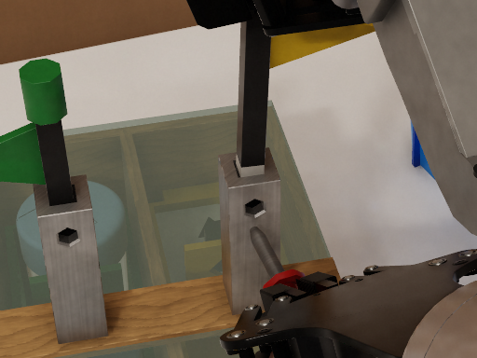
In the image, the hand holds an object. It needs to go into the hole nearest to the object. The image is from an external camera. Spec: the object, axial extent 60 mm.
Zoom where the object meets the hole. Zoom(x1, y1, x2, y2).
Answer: zoom(220, 200, 330, 310)
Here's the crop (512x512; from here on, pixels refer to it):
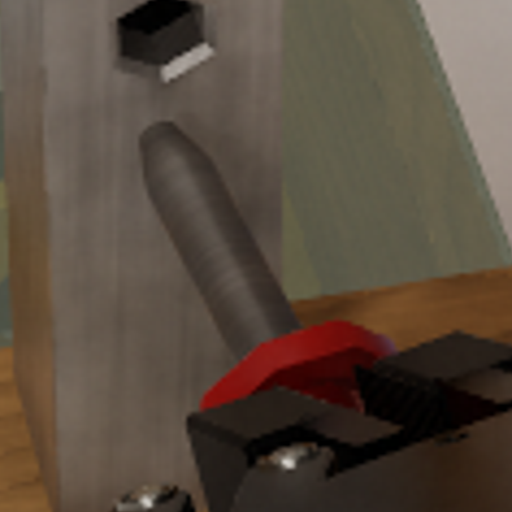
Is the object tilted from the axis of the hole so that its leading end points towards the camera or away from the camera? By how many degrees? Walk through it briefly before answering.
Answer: Leading end at (156,132)
20 mm back along its center line: (255,321)
If it were straight, that would be at (210,302)
The difference has a component of 37.4 px away from the camera
At about 8.91 px/mm, that's 37.4 / 8.91 = 4.2 mm
Its rear end leans asin(4.2 / 20) = 12° that way, so its leading end points towards the camera
So: Towards, 12°
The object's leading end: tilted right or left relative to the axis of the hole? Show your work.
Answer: Leading end at (156,132)
20 mm back along its center line: (255,321)
If it were straight, that would be at (210,302)
The difference has a component of 37.5 px right
At about 12.78 px/mm, that's 37.5 / 12.78 = 2.9 mm
Its rear end leans asin(2.9 / 20) = 8° that way, so its leading end points left
So: Left
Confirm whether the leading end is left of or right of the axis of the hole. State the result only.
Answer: Left
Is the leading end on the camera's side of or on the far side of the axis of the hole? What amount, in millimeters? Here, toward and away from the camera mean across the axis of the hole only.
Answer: Far side, 5.5 mm
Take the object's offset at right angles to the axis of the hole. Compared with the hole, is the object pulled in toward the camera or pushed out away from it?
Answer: Pushed out
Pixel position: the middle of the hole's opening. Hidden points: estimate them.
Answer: (163,36)
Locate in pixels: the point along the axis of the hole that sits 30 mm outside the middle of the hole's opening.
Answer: (246,291)
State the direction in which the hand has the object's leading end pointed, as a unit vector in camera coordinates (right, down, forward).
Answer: [-0.38, -0.72, 0.58]
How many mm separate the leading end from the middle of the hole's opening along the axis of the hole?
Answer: 4.6 mm
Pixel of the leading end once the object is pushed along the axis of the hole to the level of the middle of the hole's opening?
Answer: (144,94)
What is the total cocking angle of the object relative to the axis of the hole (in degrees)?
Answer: 15°
